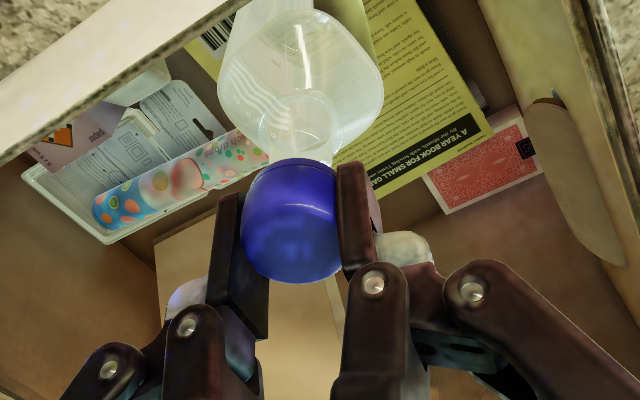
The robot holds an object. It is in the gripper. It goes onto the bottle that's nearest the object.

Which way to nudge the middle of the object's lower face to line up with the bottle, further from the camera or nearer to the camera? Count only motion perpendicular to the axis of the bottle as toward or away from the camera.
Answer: further
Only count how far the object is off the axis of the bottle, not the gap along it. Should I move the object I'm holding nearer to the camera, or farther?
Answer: I should move it farther.
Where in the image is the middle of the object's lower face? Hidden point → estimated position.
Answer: (299, 196)
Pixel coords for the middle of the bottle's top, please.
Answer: (300, 162)
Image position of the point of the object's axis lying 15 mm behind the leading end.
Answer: (297, 232)
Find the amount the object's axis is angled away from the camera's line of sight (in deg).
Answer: 39
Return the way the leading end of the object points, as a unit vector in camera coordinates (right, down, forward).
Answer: [0.00, -0.63, 0.78]
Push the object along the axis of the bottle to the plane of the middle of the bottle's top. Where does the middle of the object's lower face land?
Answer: (300, 129)
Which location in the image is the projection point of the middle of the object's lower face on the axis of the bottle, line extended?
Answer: (299, 231)
